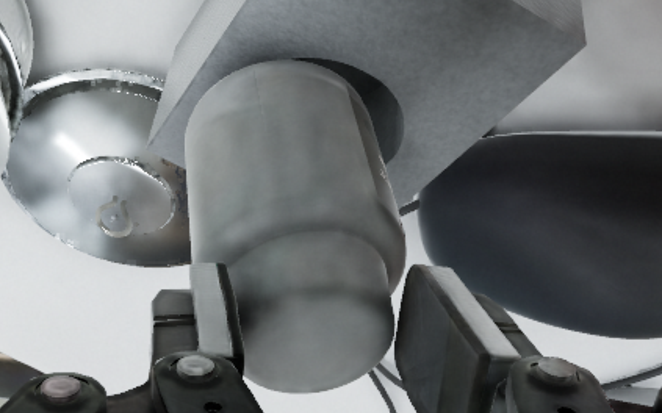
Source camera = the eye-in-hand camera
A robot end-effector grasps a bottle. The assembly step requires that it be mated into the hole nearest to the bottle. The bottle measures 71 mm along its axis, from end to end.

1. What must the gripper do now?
Swing the bottle's tail end 11° left and 11° to the far side, pivoting on its leading end. Shift the bottle 7.9 mm right and 2.0 mm to the far side. Then push it straight in.
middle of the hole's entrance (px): (309, 129)
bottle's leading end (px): (275, 135)
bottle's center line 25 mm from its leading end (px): (286, 195)
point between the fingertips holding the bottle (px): (309, 311)
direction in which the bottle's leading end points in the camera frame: [0.00, -0.69, 0.73]
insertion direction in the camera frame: [0.20, -0.80, 0.57]
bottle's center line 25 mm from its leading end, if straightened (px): (261, 210)
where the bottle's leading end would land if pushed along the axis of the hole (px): (277, 119)
